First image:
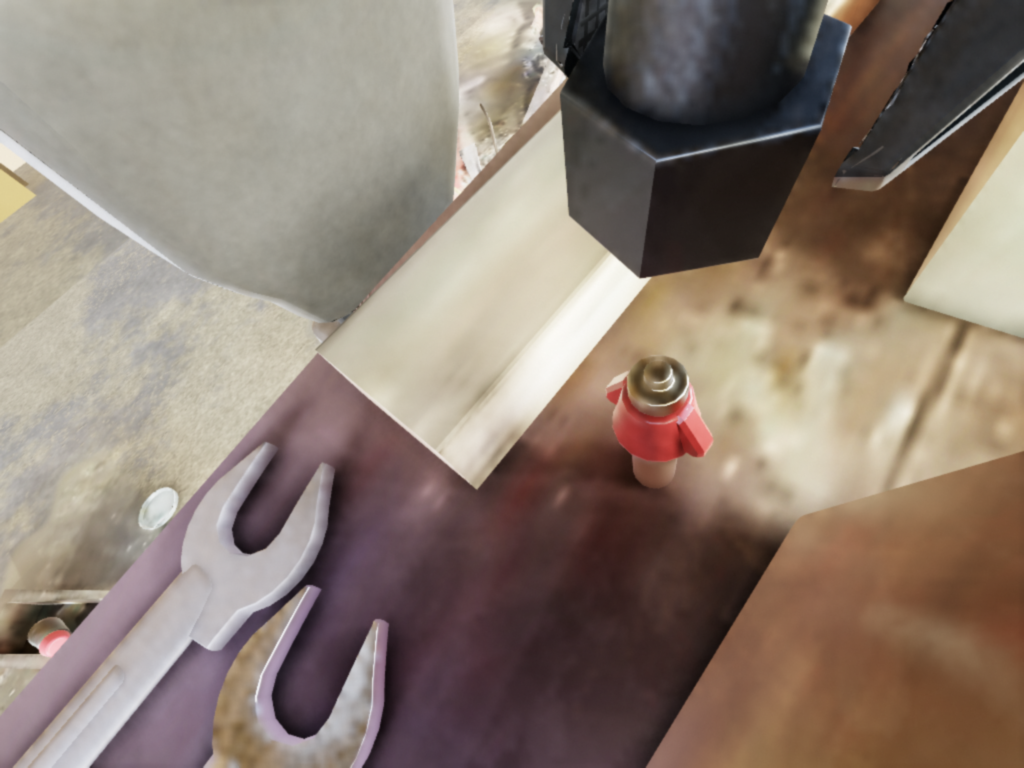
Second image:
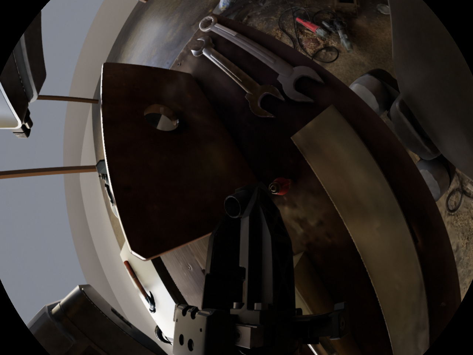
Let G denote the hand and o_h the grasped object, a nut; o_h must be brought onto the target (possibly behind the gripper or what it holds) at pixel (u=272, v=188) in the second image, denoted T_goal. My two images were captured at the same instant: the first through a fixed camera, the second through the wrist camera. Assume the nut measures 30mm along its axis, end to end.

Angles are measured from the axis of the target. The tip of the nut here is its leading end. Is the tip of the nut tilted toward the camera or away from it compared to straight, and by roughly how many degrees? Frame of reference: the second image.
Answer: Toward the camera, 7°

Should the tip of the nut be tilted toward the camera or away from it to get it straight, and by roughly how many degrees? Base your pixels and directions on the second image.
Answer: Away from the camera, 7°

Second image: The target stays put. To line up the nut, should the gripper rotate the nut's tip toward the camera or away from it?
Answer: Rotate the tip 7° away from the camera.

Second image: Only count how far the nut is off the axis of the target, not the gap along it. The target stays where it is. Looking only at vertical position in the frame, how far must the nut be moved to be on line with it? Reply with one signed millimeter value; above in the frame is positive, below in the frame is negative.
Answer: +4 mm

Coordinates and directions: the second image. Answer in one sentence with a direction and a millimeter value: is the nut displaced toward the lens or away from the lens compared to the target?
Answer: It is displaced 2 mm toward the lens.
